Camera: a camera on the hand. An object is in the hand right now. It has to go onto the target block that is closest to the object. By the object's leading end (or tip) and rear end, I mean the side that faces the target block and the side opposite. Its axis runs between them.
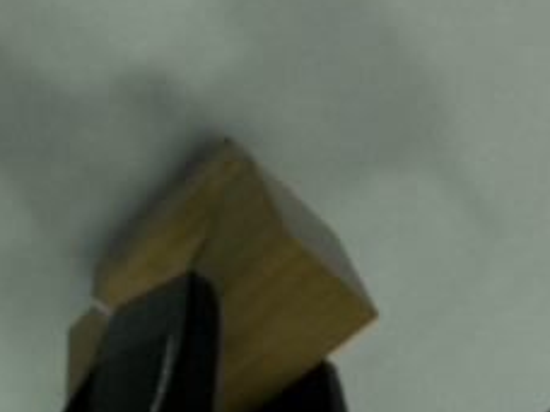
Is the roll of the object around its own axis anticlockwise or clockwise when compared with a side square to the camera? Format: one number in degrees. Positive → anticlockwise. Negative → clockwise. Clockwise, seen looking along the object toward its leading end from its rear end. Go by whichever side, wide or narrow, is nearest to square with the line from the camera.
35
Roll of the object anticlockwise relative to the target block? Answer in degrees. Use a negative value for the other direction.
-1
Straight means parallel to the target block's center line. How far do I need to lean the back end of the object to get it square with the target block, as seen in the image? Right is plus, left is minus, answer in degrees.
-3°
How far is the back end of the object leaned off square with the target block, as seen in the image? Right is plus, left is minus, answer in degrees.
3°
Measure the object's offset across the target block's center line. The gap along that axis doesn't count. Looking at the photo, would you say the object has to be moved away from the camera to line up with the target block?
Yes
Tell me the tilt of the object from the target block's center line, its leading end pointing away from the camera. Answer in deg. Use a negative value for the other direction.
-3
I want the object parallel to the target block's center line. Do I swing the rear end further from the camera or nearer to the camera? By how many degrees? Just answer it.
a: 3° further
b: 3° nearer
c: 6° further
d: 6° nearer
b
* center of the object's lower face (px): (198, 283)
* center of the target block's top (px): (194, 259)
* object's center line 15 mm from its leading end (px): (209, 328)
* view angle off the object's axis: 40°
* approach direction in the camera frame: [-0.01, -0.59, 0.81]
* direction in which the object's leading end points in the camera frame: [-0.08, -0.61, 0.79]
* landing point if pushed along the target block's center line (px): (190, 216)
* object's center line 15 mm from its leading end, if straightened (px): (204, 327)
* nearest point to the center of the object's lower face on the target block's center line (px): (203, 329)
